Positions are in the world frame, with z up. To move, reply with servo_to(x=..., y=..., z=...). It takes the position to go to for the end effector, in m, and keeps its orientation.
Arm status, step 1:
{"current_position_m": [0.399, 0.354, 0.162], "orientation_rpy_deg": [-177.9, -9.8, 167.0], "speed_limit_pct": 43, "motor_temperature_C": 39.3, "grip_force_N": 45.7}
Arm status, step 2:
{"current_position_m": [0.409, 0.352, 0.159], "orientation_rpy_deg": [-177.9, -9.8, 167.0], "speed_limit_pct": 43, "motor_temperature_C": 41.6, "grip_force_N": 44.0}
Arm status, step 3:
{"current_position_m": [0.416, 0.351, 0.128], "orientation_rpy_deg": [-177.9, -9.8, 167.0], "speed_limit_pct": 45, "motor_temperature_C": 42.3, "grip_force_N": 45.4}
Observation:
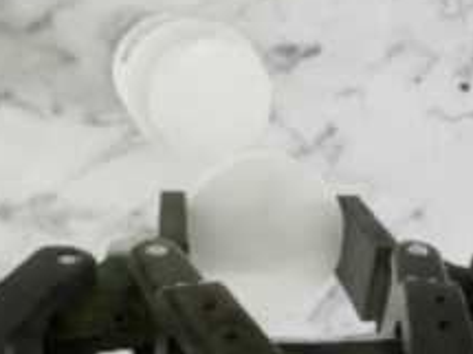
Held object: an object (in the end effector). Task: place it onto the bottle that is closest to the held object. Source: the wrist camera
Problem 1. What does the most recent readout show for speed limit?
45%
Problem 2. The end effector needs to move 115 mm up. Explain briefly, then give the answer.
Now at [0.416, 0.351, 0.128]
Move by [0.000, 0.000, 0.115]
x: 0.416 + 0.000 = 0.416
y: 0.351 + 0.000 = 0.351
z: 0.128 + 0.115 = 0.243
=> servo_to(x=0.416, y=0.351, z=0.243)
